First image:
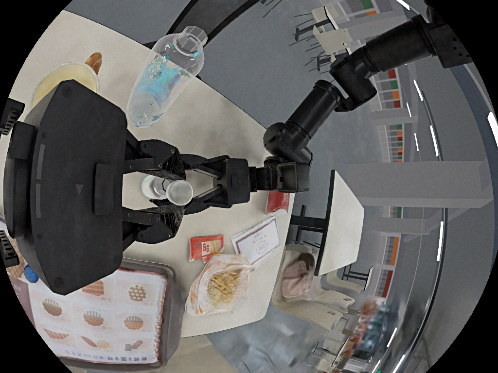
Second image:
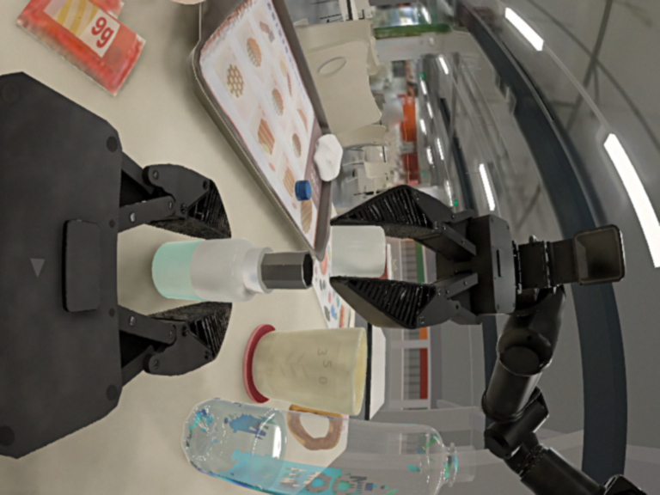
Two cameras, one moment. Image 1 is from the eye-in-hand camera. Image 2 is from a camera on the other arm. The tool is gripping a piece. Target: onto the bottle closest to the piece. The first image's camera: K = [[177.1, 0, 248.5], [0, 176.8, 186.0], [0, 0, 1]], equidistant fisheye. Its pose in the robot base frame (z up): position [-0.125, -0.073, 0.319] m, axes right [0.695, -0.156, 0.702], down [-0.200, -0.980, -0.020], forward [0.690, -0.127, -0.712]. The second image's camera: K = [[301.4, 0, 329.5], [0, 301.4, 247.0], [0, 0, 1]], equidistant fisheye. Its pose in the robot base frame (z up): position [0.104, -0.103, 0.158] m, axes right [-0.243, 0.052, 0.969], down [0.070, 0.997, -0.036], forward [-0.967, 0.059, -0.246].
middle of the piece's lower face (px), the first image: (177, 192)
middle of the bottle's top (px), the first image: (169, 184)
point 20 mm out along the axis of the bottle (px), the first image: (175, 184)
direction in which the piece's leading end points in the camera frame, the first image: [-0.53, 0.03, 0.85]
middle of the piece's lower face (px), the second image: (332, 251)
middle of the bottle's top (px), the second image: (308, 269)
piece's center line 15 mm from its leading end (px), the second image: (360, 251)
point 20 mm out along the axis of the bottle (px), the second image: (343, 269)
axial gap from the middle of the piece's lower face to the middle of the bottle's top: 1.5 cm
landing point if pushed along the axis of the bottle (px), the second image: (305, 252)
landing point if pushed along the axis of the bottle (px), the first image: (173, 192)

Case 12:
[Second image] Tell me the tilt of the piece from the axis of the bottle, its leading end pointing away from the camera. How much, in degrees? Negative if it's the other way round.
-13

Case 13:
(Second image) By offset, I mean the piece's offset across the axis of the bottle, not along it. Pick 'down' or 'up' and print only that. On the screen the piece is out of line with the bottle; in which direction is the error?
up

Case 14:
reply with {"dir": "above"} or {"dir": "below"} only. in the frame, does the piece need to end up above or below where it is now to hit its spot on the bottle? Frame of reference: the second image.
{"dir": "below"}

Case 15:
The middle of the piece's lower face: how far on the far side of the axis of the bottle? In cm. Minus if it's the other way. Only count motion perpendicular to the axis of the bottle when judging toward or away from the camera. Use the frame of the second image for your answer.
-0.3

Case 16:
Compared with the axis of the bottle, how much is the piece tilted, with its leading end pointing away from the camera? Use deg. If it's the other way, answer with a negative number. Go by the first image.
13

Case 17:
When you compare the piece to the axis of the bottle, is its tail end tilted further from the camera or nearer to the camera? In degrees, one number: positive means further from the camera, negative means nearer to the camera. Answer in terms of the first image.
-13

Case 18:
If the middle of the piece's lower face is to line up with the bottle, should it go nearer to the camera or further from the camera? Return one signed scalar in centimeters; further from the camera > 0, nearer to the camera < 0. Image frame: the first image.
-0.4

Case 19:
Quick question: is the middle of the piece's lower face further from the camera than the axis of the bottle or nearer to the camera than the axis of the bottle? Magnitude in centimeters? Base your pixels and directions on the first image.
further, 0.4 cm
